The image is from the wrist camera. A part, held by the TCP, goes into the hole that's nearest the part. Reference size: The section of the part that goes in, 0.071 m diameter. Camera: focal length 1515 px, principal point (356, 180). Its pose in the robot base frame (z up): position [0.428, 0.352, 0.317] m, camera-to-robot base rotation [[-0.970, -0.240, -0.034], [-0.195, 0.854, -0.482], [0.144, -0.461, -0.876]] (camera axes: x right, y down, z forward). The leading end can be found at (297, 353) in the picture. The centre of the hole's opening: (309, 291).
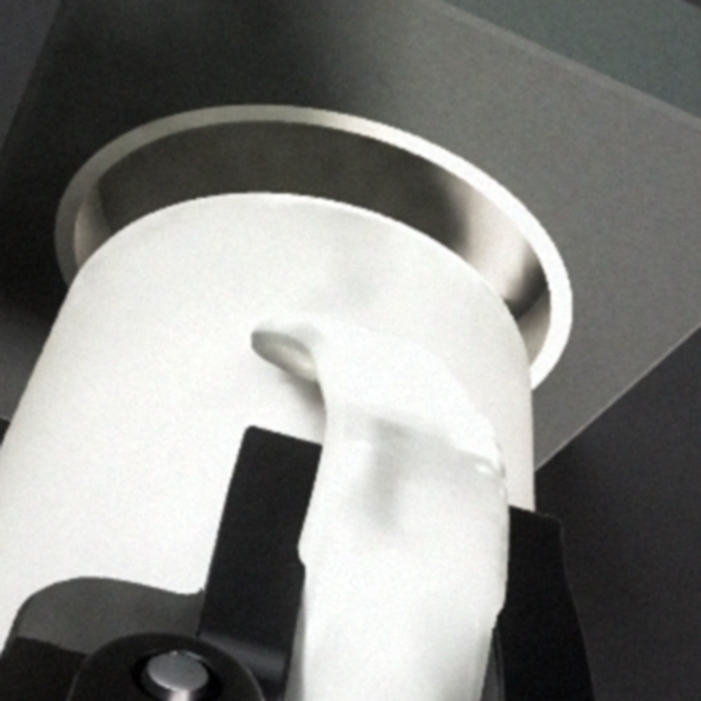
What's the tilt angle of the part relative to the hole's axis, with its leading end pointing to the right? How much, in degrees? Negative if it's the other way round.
-1

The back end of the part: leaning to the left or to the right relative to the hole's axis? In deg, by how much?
right, 1°

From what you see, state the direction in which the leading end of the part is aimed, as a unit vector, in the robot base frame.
[0.02, -0.95, -0.30]

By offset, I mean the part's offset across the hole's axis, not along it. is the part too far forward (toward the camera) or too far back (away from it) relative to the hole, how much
too far back, 3.4 mm

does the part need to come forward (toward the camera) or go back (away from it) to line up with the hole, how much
forward, 3.4 mm

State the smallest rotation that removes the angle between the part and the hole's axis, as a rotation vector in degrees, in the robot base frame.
[-4, 0, -1]

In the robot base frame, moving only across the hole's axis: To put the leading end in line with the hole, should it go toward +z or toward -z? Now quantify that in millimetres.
+z, 3.3 mm

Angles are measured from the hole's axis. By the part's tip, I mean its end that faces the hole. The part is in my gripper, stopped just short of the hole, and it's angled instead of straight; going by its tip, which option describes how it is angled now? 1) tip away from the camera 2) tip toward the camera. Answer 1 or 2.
1

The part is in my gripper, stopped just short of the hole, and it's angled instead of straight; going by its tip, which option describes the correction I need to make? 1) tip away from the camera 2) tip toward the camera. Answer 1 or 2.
2

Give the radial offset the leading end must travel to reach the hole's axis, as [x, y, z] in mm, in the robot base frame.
[0.3, -0.8, 3.3]
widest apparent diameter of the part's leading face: 460 px
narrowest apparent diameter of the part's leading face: 292 px
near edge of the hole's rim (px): (346, 130)
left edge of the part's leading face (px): (71, 305)
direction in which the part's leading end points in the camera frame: [0.13, -0.68, 0.72]
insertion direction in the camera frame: [0.16, -0.73, 0.66]
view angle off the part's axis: 51°
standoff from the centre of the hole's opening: 9.1 mm
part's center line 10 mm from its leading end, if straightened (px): (284, 408)
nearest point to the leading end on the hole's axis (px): (298, 339)
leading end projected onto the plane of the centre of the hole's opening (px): (308, 305)
